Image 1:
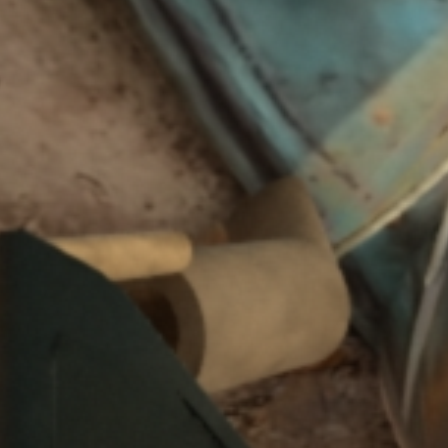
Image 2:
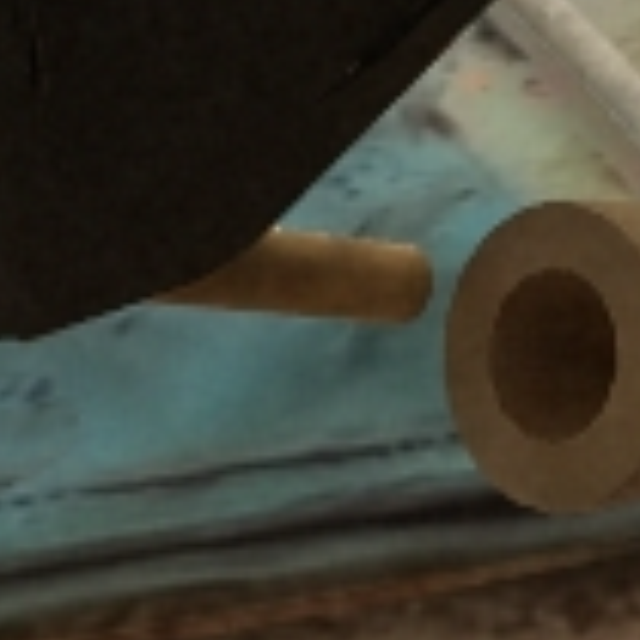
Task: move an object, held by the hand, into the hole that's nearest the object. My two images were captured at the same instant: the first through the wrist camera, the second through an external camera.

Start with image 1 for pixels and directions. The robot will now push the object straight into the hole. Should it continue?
Not yet. Tilt the object's tail end 5° away from the viewer, pivoting on its leading end. Shift the object 7.9 mm toward the bottom of the picture and 7.2 mm away from the viewer. Then slide it straight in.
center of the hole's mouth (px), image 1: x=147, y=328
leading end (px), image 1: x=174, y=250
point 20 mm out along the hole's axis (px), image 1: x=6, y=355
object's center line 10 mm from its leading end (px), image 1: x=115, y=257
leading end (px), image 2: x=405, y=284
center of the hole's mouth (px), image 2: x=551, y=354
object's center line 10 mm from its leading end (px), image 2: x=269, y=270
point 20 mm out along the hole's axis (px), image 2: x=267, y=372
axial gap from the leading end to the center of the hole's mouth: 1.6 mm
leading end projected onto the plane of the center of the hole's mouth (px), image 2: x=425, y=284
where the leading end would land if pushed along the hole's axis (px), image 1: x=184, y=249

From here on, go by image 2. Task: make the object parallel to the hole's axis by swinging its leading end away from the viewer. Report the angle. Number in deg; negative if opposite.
+1

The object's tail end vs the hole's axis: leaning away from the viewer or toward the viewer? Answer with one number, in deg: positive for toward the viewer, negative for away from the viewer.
-1

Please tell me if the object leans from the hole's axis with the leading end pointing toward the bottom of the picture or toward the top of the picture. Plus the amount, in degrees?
5° down

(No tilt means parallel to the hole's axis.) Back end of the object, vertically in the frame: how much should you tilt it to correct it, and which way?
5°, down
